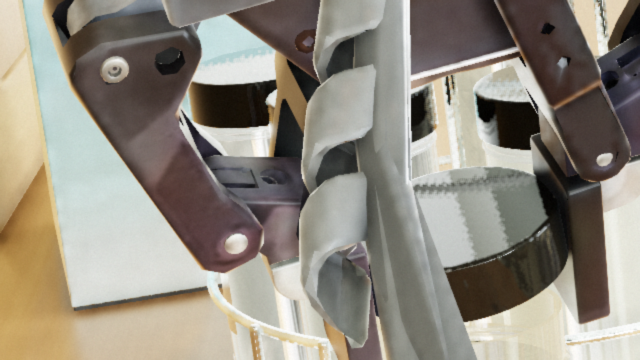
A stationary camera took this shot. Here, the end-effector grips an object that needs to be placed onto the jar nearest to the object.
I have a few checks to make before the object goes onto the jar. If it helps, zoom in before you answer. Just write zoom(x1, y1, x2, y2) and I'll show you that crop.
zoom(320, 50, 630, 360)
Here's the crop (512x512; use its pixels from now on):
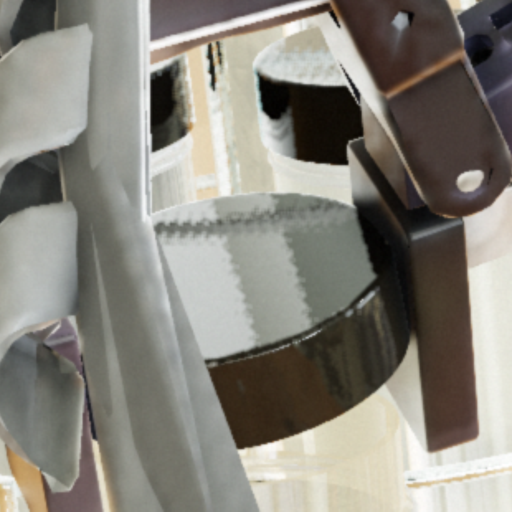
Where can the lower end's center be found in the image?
[233, 362]
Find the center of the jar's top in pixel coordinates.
[242, 430]
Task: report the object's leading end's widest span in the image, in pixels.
358
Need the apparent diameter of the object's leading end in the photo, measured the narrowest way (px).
170
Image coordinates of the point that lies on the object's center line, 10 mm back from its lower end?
[217, 292]
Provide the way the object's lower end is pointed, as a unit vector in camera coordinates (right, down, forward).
[0.22, 0.88, 0.43]
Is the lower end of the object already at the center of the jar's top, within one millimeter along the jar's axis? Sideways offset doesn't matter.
No
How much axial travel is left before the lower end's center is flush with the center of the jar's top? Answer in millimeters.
9.1 mm
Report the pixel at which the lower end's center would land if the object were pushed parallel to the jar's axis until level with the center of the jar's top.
[239, 430]
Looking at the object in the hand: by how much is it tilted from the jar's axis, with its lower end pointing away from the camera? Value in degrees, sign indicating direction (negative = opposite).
9.3
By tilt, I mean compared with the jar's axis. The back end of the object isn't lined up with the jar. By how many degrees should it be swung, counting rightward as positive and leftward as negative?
+6.3°
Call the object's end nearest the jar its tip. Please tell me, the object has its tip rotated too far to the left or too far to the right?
Too far to the right.
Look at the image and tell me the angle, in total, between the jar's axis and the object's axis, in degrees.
11.2
